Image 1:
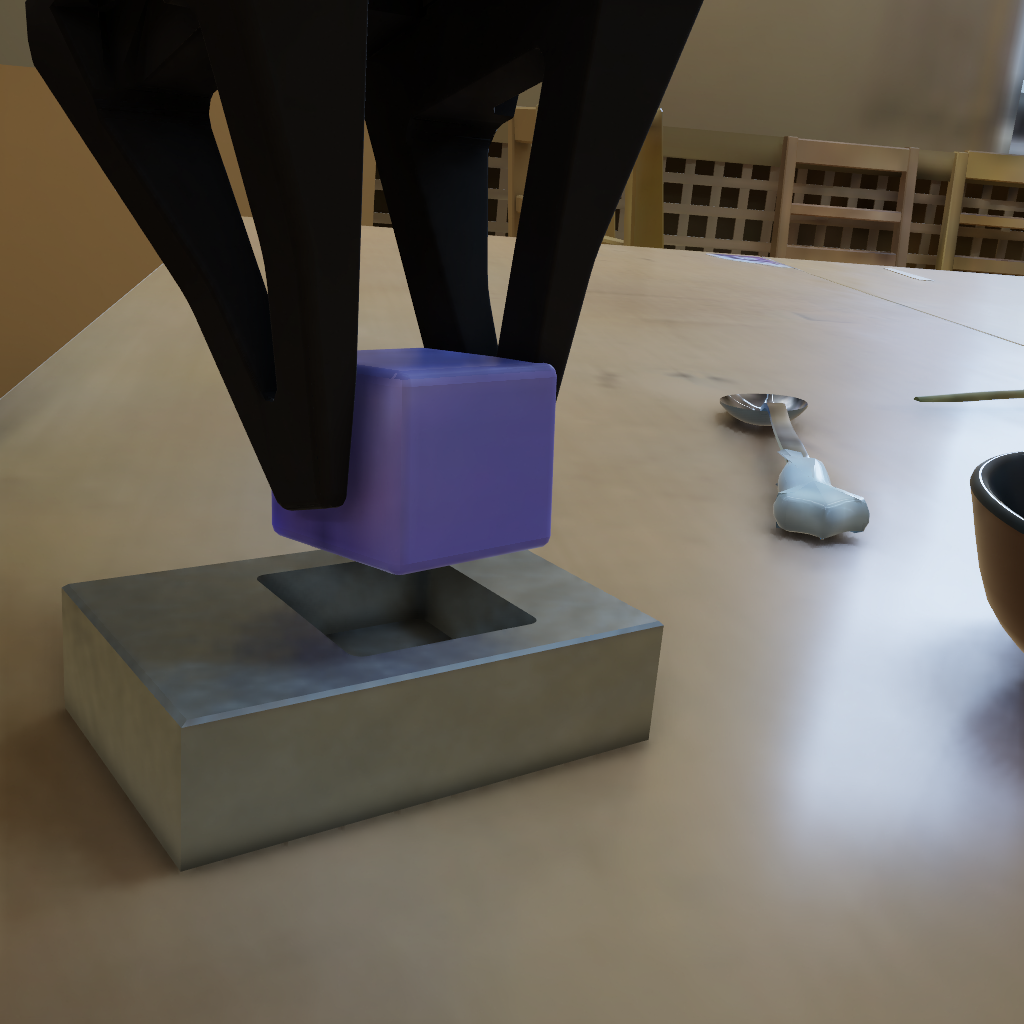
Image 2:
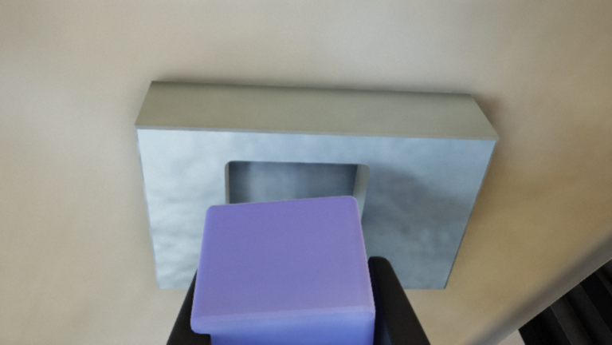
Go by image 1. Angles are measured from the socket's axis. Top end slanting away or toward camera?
away

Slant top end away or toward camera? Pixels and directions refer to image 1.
toward

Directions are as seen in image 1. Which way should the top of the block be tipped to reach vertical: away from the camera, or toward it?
toward

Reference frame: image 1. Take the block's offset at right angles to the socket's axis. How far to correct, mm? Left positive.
1.8 mm

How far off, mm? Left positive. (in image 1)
-1.8 mm

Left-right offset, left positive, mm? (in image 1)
-1.8 mm

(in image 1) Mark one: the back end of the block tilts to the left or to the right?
left

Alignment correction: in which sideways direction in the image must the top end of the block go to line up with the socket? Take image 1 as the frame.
Right

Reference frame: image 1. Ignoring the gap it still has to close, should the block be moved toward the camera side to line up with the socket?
Yes

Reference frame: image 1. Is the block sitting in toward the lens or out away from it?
out

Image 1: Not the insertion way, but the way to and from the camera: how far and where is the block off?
0.6 mm too far from the camera
